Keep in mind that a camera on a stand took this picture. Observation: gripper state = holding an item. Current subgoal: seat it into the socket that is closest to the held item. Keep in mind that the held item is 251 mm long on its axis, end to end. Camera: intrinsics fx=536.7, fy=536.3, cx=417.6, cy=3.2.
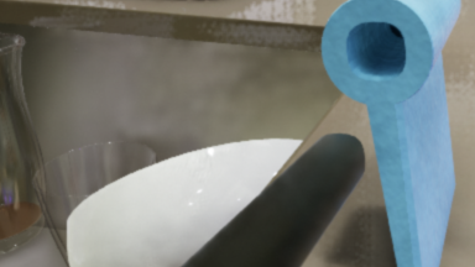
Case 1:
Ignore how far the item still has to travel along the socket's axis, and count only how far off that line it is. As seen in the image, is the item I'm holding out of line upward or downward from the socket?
downward
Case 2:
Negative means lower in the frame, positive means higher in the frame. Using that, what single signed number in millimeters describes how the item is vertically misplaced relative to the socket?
-10 mm
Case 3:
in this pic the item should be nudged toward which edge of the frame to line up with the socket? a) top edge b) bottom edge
a
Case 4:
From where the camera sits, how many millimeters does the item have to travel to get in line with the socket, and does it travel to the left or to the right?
1 mm, to the left
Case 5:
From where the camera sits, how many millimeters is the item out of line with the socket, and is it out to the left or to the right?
1 mm, to the right
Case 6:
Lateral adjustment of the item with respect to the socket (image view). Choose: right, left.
Left
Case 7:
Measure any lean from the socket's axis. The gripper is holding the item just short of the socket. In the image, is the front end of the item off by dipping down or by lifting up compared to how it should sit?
down
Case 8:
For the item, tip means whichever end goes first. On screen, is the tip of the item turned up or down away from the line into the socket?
down
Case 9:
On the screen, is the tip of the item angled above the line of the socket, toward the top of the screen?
No
